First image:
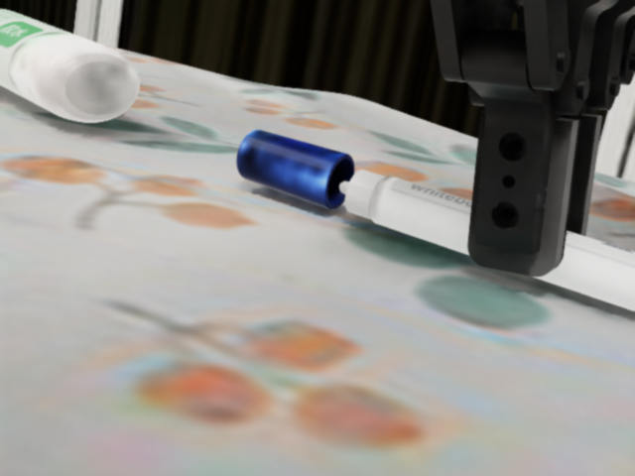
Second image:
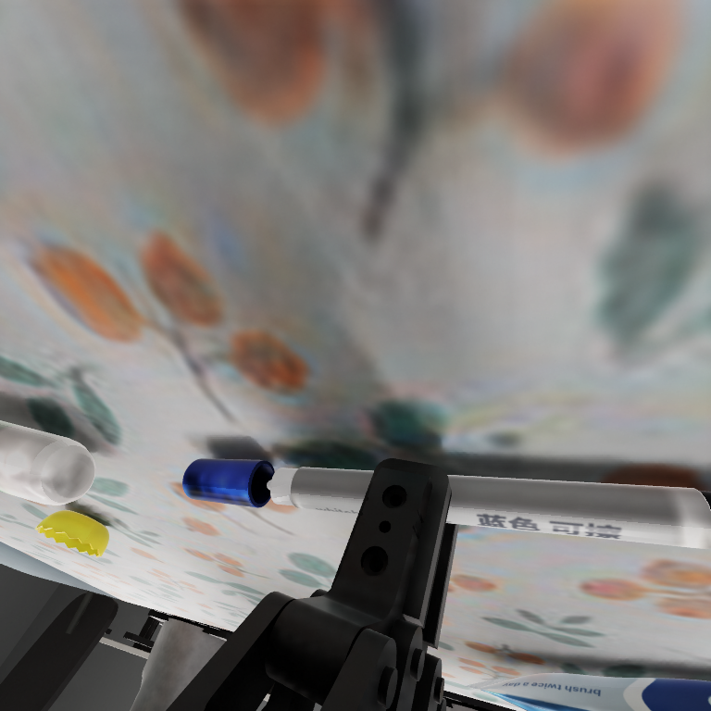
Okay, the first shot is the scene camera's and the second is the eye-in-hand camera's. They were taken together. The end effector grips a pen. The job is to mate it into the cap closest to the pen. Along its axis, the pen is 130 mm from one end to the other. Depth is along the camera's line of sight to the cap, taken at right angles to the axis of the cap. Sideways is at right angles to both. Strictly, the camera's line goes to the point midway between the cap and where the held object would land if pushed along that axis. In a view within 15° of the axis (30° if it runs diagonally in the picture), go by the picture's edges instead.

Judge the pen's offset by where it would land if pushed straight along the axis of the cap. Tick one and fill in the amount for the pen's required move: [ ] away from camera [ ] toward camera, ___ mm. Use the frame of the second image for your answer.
Toward camera, 1.7 mm
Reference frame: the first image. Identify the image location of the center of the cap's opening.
[340, 182]
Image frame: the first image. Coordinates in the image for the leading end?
[340, 185]
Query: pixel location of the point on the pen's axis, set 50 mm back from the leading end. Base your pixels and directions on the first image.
[507, 239]
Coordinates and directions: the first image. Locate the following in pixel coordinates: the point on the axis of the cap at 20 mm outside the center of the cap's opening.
[403, 202]
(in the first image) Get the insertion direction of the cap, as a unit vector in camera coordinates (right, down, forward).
[-0.84, -0.30, 0.45]
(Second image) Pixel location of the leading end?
[267, 484]
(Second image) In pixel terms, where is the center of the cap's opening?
[263, 483]
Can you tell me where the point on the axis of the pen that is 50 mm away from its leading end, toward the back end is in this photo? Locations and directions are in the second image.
[401, 495]
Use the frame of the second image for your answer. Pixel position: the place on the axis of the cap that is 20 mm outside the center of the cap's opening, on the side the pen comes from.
[312, 487]
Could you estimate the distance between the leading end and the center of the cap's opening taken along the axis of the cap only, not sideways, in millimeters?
0.9 mm
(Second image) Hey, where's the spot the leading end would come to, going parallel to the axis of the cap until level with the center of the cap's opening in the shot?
[265, 484]
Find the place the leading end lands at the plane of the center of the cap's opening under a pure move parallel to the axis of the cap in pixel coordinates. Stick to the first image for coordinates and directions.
[337, 184]
